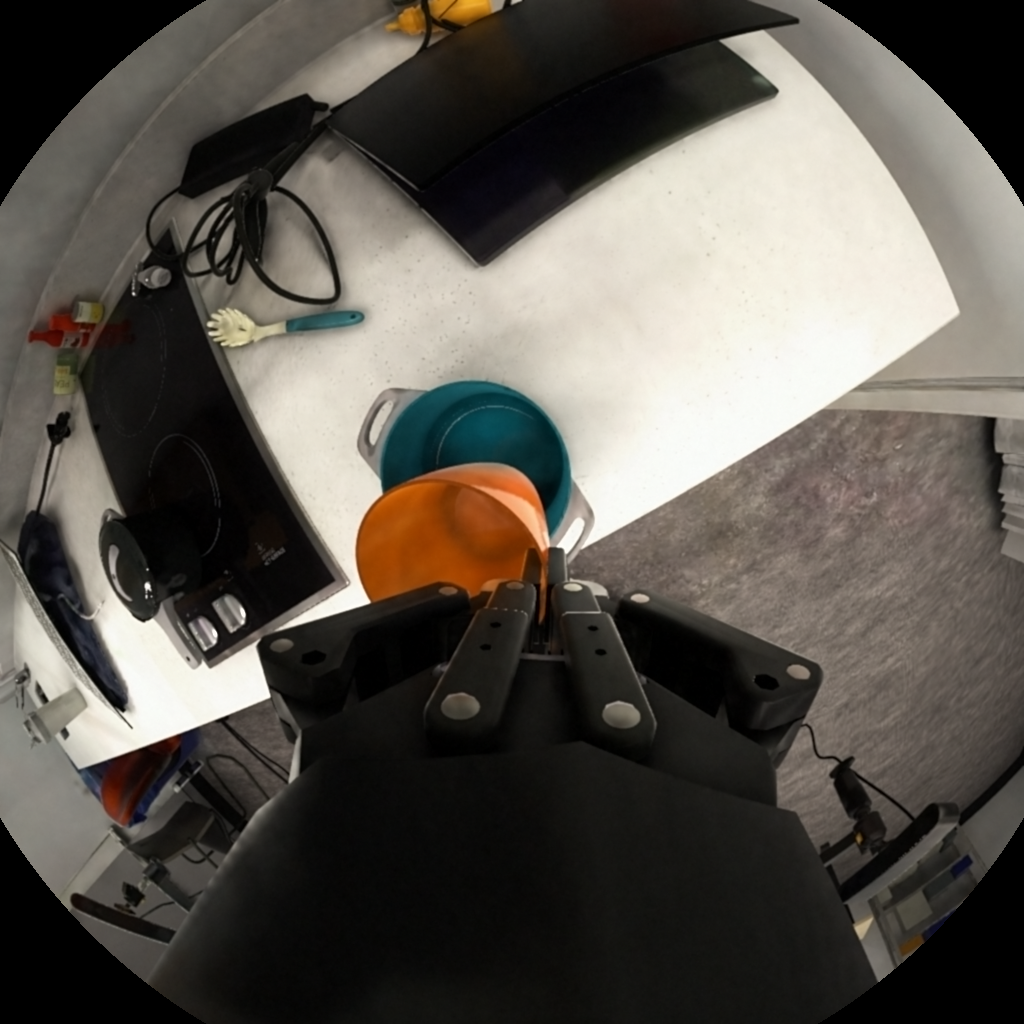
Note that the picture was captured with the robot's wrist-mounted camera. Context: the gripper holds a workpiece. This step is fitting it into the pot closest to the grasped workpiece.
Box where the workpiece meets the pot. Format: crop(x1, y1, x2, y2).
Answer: crop(260, 300, 710, 750)
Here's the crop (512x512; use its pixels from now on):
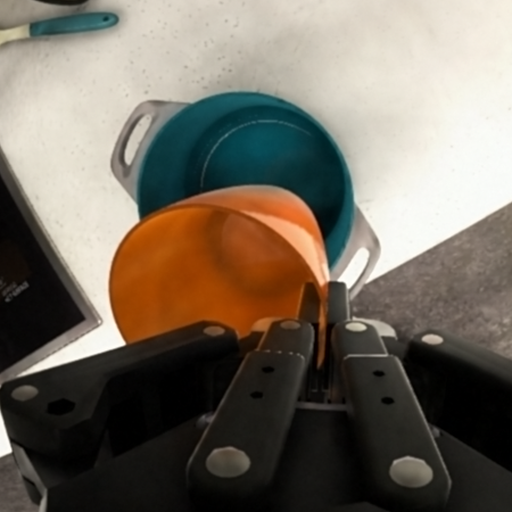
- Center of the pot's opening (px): (239, 205)
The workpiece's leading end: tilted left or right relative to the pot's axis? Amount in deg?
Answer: 5° right
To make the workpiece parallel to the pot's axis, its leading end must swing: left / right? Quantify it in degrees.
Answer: 5° left
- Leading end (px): (268, 234)
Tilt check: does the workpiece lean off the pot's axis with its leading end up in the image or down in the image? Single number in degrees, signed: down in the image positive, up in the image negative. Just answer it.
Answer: -7
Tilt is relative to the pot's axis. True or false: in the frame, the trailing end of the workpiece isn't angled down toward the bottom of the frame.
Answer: False
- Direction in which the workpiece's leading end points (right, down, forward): [0.21, -0.35, 0.91]
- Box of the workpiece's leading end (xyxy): [219, 184, 319, 281]
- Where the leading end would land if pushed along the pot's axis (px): (271, 229)
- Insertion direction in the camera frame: [0.12, -0.24, 0.96]
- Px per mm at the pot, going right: 2.0
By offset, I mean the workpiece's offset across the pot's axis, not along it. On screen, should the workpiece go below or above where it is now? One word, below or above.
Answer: above
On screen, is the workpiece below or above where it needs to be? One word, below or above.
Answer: below
